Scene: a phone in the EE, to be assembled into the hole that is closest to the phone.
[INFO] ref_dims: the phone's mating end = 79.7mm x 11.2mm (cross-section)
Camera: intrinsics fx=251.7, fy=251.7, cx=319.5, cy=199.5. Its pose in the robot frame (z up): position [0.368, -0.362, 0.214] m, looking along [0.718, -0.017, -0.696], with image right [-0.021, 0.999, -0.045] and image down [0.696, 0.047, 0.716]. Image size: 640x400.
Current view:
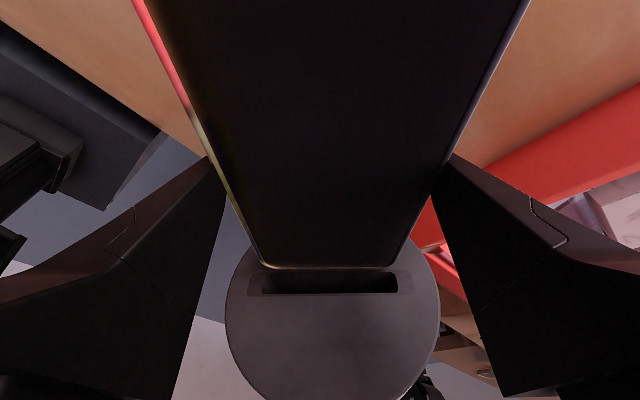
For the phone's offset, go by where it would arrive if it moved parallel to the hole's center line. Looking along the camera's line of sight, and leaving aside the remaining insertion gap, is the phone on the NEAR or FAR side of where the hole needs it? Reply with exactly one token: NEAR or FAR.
FAR
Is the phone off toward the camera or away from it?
away
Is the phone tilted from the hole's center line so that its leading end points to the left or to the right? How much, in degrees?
left, 4 degrees
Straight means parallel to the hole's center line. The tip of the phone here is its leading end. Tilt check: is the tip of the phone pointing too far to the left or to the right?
left
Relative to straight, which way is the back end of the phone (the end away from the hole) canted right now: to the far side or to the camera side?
Camera side
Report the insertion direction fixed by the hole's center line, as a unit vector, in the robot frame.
[0.99, 0.13, 0.00]
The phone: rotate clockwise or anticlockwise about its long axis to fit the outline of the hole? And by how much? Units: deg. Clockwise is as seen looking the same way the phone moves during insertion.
clockwise, 1 degree
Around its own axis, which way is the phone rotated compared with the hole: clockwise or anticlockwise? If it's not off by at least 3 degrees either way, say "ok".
ok
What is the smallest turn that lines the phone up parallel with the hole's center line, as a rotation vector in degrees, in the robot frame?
[1, -6, 5]
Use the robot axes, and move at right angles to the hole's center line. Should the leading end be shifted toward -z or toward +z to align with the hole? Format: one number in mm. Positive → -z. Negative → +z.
-12
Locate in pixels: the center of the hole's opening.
(328, 283)
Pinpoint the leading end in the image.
(327, 262)
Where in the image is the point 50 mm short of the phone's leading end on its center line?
(327, 217)
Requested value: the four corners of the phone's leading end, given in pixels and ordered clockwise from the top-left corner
(275, 254), (380, 254), (382, 270), (273, 270)
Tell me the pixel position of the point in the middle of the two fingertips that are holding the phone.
(323, 161)
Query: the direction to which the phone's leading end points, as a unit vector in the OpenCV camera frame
[0.02, 0.61, 0.79]
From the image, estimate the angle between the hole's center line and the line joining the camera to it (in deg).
27 degrees
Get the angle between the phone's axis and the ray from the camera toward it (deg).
24 degrees
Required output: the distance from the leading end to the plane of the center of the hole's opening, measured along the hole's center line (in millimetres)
4 mm
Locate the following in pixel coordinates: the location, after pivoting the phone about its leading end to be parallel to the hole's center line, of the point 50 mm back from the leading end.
(318, 208)
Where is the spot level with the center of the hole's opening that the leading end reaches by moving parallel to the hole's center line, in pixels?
(328, 265)
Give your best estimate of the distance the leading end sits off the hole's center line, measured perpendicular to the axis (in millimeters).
12 mm
